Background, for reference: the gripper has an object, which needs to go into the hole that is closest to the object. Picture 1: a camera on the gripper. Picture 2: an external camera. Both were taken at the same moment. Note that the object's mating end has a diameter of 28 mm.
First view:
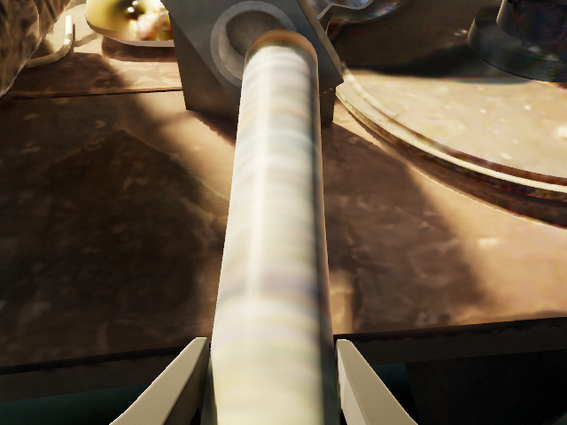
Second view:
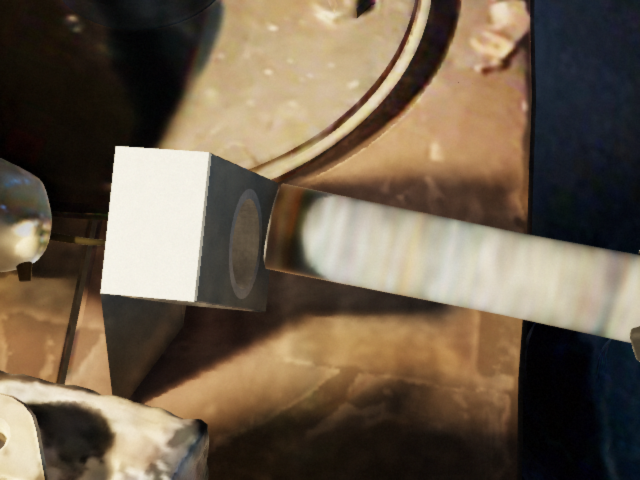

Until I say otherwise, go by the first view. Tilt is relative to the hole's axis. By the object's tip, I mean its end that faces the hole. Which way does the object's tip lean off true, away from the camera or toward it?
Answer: Toward
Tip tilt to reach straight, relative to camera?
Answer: 12° away from the camera.
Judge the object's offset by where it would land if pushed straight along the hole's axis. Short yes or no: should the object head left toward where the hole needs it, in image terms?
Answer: Yes
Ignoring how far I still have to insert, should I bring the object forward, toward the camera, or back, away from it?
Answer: I should bring it forward.
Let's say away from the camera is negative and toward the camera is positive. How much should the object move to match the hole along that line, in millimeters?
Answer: +2 mm
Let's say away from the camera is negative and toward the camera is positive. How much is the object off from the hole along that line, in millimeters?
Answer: -2 mm
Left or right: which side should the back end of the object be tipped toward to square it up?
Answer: Left
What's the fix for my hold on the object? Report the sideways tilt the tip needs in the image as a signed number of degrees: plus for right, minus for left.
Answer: 2°
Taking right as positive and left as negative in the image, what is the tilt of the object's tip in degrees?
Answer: -2°
